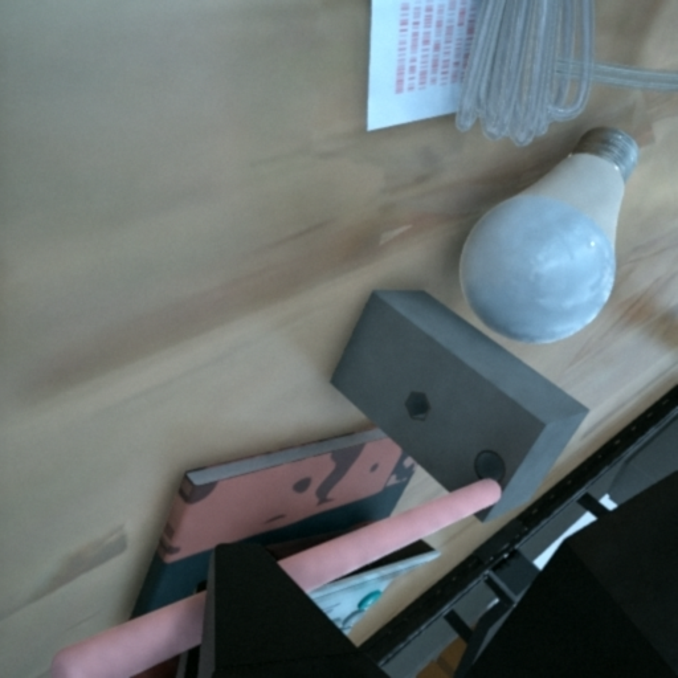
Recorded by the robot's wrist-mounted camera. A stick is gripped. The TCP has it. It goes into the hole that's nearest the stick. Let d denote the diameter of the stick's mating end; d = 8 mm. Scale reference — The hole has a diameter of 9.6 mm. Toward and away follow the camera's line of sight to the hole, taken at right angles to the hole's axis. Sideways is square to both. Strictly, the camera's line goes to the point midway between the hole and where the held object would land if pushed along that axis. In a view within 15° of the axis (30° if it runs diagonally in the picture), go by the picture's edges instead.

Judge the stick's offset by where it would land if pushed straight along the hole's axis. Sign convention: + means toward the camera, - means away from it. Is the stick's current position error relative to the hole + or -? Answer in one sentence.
The error is +.
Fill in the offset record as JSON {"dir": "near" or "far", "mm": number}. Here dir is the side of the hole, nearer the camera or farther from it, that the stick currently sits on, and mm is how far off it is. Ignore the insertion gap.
{"dir": "near", "mm": 2}
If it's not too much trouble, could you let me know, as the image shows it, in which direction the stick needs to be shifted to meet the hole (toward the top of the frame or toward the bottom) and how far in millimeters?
Toward the top of the frame, 7 mm
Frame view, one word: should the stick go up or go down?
up
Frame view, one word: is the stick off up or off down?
down
